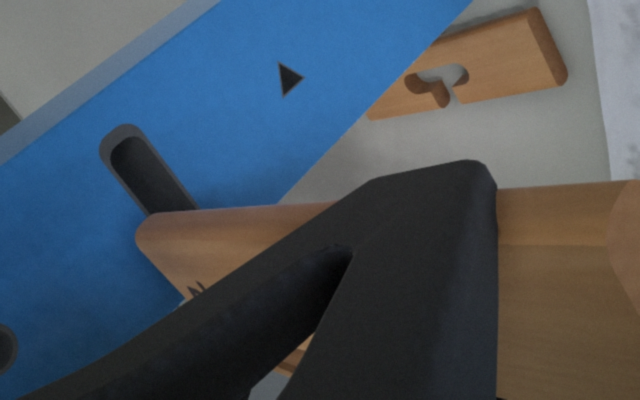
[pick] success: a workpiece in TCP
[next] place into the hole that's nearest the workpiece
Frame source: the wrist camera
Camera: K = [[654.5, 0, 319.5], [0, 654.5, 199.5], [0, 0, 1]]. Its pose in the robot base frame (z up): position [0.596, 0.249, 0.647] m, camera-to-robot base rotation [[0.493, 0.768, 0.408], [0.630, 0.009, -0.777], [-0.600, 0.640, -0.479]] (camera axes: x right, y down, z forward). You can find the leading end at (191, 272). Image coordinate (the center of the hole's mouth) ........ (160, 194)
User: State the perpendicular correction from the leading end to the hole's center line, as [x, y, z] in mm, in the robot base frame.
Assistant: [-9.9, 0.0, -11.8]
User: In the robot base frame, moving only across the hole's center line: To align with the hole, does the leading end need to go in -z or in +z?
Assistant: -z
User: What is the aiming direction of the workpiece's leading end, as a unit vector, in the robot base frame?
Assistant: [0.07, -1.00, 0.00]
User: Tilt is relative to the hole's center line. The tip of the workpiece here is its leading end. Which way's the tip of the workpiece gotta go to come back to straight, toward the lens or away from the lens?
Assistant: Toward
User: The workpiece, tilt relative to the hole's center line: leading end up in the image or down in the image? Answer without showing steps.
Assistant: down
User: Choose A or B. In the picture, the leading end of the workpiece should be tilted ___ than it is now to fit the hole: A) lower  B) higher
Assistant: B
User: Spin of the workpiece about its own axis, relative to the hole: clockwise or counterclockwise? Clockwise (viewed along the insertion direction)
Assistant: counterclockwise
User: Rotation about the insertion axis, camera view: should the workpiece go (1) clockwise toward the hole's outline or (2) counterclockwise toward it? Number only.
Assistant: 1
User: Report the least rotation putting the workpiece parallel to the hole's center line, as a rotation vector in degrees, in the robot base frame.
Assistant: [0, 0, -4]
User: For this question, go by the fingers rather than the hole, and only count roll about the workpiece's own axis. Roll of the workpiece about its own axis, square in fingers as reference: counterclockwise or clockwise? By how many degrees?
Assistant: counterclockwise, 1 degree
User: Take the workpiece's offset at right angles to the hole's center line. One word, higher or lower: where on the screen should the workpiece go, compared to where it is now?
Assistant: higher
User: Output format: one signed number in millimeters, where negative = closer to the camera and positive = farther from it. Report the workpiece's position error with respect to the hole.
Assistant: -0.9
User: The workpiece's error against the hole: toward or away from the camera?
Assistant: Toward
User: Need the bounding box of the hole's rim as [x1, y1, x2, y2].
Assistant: [110, 137, 205, 249]
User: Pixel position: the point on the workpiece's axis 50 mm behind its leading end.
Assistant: (355, 289)
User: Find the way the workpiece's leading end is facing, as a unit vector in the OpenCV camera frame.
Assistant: [-0.60, 0.04, 0.80]
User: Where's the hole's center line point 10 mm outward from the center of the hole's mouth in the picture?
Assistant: (181, 194)
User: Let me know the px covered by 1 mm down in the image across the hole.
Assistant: 4.5
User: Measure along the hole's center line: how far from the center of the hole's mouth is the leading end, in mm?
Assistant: 19.4 mm
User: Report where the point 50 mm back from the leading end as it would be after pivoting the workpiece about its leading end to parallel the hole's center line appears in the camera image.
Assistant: (367, 307)
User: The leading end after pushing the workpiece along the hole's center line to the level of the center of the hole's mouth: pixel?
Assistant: (148, 264)
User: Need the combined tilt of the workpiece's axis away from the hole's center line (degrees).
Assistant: 4 degrees
